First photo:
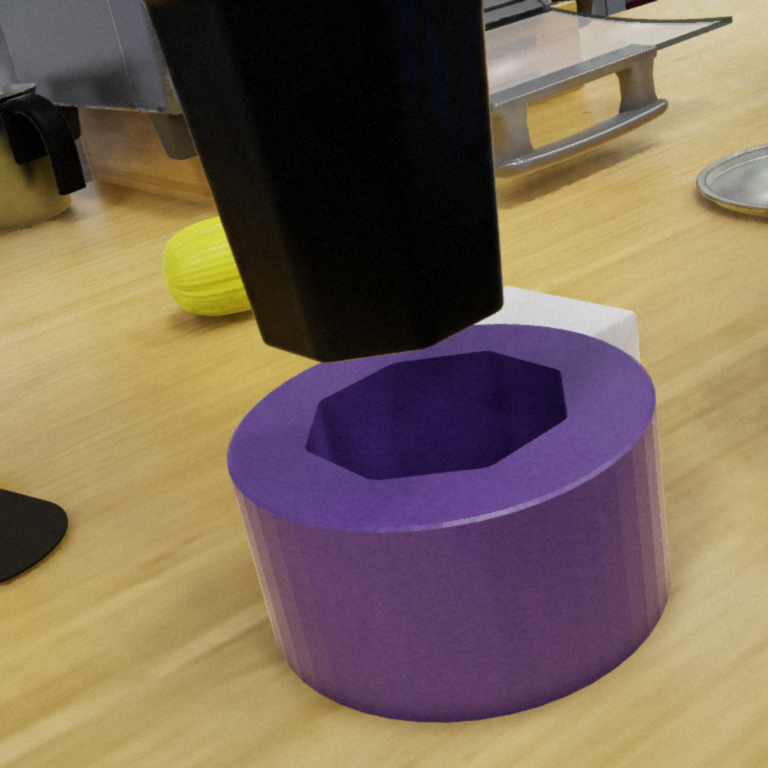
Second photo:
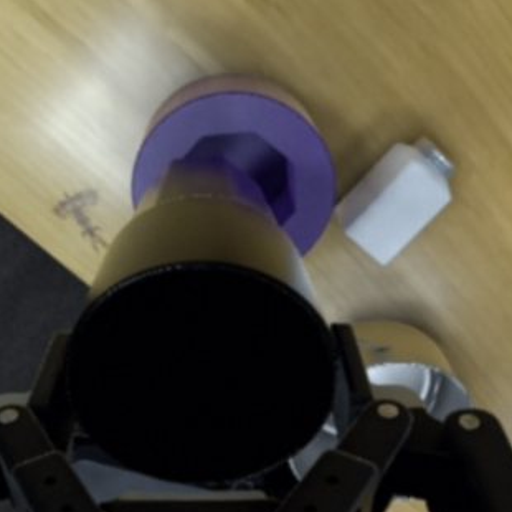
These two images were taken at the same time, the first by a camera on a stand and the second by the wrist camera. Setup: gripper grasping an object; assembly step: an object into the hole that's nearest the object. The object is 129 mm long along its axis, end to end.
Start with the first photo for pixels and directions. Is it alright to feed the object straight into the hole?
No. Shift the object 7 mm right and 14 mm farther from the camera. Then guide it straight in.
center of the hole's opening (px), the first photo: [435, 409]
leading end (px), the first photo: [386, 311]
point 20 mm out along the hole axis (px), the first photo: [421, 331]
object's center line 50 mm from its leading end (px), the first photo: [337, 72]
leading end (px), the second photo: [202, 210]
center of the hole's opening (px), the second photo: [233, 192]
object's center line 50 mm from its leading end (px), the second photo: [202, 259]
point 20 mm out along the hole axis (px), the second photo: [235, 207]
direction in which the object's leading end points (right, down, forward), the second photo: [0.04, -0.51, 0.86]
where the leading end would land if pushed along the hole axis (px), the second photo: [203, 185]
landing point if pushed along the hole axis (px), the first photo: [411, 441]
